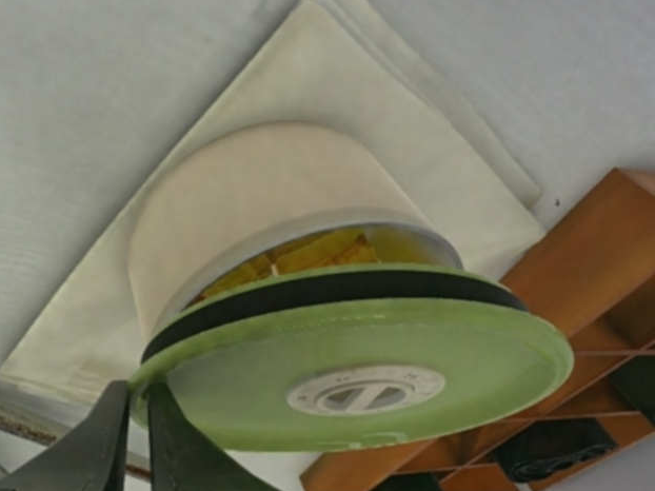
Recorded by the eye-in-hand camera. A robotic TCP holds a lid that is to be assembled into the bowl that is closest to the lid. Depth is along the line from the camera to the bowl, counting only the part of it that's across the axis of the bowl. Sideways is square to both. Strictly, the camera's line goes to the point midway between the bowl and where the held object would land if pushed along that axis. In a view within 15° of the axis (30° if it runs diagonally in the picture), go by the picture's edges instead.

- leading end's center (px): (314, 359)

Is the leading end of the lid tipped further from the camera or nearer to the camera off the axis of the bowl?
nearer

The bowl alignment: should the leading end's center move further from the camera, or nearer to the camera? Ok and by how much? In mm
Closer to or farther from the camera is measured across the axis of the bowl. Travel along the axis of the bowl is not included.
further, 24.0 mm
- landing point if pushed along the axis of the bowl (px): (291, 311)
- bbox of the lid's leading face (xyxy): [143, 262, 522, 410]

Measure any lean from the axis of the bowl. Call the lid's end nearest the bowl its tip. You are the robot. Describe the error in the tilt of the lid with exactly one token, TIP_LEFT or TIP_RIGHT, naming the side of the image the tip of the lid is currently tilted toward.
TIP_RIGHT

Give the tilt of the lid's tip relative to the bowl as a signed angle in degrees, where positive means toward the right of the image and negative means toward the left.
+15.6°
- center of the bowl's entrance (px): (302, 347)
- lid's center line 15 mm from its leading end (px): (322, 406)
